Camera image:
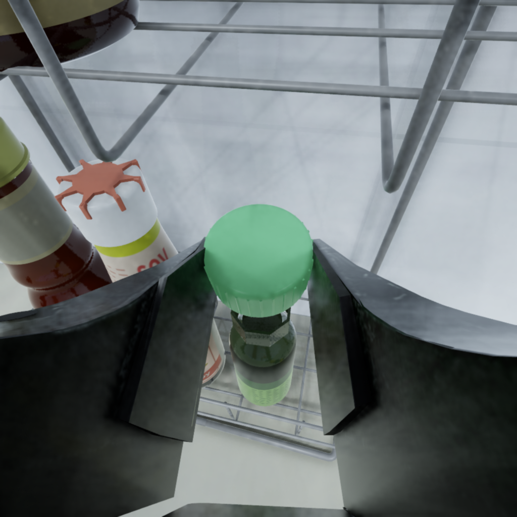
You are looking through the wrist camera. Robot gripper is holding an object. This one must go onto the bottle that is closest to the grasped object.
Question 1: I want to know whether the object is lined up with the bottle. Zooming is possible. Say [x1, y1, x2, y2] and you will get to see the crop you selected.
[140, 210, 370, 440]
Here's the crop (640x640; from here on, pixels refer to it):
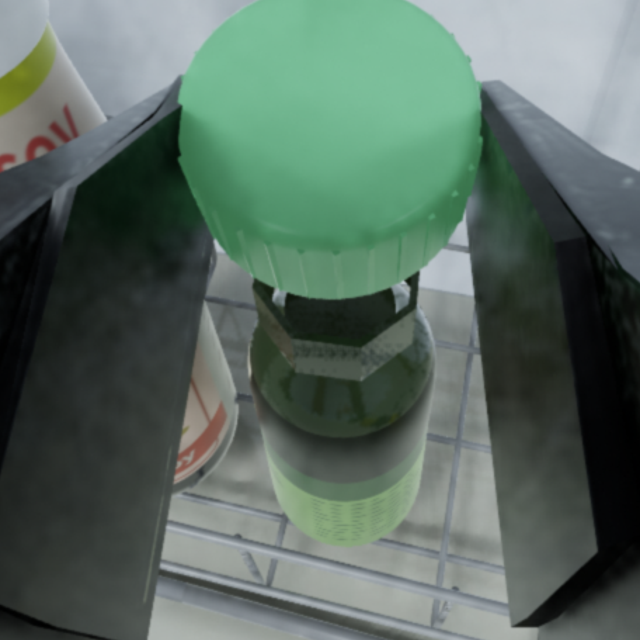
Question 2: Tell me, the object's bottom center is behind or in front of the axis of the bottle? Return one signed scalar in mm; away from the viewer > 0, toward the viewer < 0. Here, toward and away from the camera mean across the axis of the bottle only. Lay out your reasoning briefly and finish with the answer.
Bottom at [333, 168], bottle at [339, 267]
Gap along the axis ≈ 41.5 mm
Pushed straight on, it lands at [341, 308]
Its miss has a component of 41.7 px toward the viewer
Scale that way ≈ 5.13 px/mm
Offset = 41.7 / 5.13 = 8.1 mm
Answer: -8.1
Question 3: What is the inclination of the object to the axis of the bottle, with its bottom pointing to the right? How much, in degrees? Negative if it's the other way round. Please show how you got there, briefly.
Bottom at [333, 168]
10 mm back along its center line: [330, 132]
If it were straight, that would be at [330, 121]
The difference has a component of 1.0 px to the left
At about 8.06 px/mm, that's 1.0 / 8.06 = 0.1 mm
Its back end leans asin(0.1 / 10) = 1° that way, so its bottom points to the right
Answer: 1
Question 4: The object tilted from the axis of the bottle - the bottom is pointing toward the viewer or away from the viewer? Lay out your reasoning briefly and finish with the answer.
Bottom at [333, 168]
10 mm back along its center line: [330, 132]
If it were straight, that would be at [330, 121]
The difference has a component of 9.9 px toward the viewer
At about 6.32 px/mm, that's 9.9 / 6.32 = 1.6 mm
Its back end leans asin(1.6 / 10) = 9° that way, so its bottom points away from the viewer
Answer: away
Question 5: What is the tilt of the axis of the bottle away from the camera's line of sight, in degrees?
29°
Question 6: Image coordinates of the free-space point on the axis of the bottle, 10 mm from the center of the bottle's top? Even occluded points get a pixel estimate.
[337, 238]
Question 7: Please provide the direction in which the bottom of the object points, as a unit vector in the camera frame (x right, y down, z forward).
[0.04, 0.48, 0.87]
